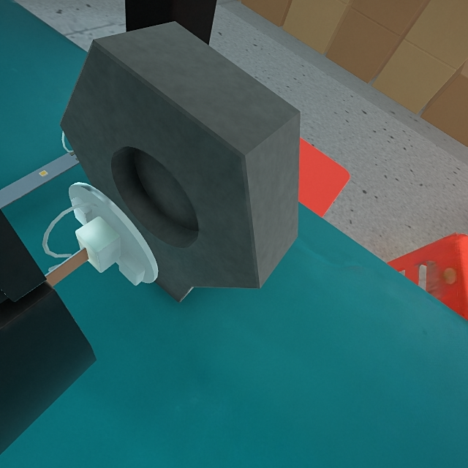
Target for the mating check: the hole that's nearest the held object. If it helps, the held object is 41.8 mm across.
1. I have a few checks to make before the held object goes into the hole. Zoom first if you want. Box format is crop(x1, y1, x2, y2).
crop(30, 130, 260, 360)
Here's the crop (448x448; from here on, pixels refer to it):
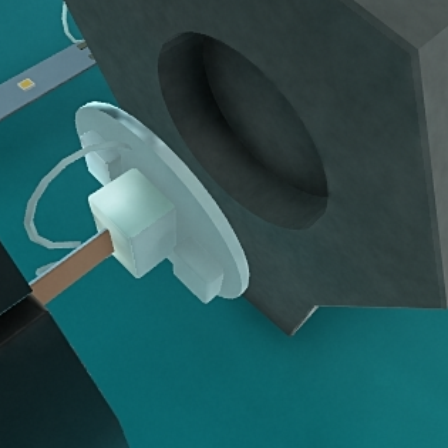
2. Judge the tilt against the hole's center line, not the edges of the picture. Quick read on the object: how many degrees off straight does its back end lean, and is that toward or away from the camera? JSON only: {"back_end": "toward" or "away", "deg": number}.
{"back_end": "away", "deg": 3}
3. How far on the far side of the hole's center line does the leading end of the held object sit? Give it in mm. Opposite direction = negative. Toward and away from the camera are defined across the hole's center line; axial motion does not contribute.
4.2
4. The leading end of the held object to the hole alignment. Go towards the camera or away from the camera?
towards
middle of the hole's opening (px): (239,140)
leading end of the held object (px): (168,203)
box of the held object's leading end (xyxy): [87, 100, 251, 290]
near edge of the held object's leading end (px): (200,180)
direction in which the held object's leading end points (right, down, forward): [0.60, -0.59, 0.54]
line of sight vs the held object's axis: 74 degrees
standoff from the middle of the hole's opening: 17.0 mm
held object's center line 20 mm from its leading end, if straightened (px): (67,277)
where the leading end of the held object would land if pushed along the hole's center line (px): (236,152)
